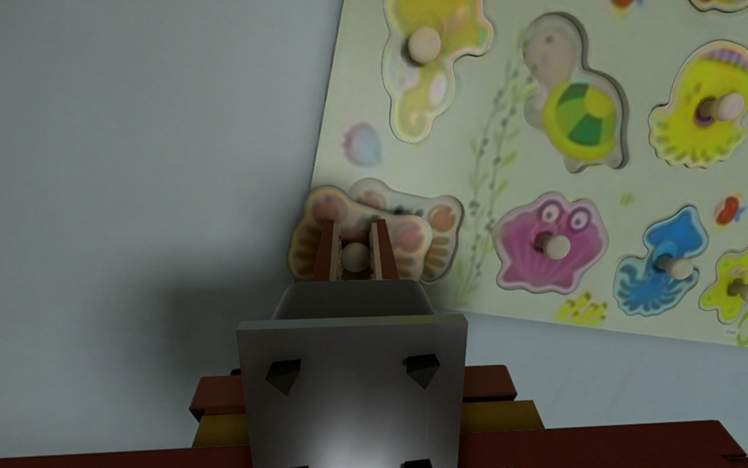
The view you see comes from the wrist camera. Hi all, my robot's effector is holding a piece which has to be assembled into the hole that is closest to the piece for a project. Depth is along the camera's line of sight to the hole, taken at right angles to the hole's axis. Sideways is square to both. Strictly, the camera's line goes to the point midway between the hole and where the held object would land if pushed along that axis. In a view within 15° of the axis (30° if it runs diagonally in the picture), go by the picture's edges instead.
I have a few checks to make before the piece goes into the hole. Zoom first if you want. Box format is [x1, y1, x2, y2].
[50, 0, 460, 410]
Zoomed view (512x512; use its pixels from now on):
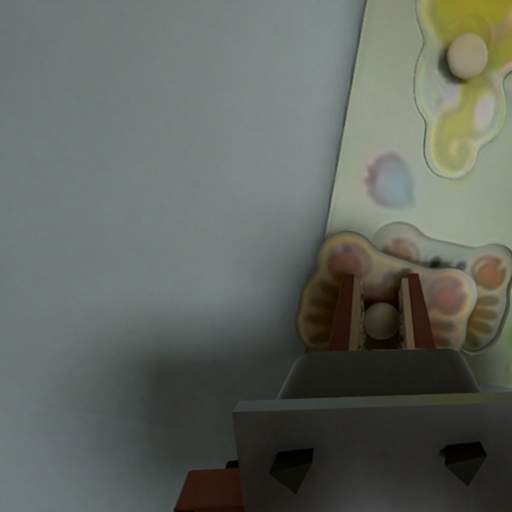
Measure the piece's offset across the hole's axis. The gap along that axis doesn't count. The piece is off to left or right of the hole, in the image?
Left
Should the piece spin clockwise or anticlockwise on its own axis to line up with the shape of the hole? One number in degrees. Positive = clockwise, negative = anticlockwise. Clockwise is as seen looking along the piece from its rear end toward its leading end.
-6
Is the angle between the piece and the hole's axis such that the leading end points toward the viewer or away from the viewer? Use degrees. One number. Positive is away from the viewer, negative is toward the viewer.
+4
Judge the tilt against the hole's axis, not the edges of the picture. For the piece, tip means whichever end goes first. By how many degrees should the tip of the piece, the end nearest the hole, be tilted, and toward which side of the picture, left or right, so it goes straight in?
4° to the left
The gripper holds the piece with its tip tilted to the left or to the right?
The tip is tilted to the right.
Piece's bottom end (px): [387, 308]
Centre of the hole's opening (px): [438, 291]
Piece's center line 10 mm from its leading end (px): [387, 316]
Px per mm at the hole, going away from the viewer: 2.5
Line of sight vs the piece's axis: 16 degrees
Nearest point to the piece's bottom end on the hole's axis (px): [441, 295]
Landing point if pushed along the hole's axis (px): [385, 303]
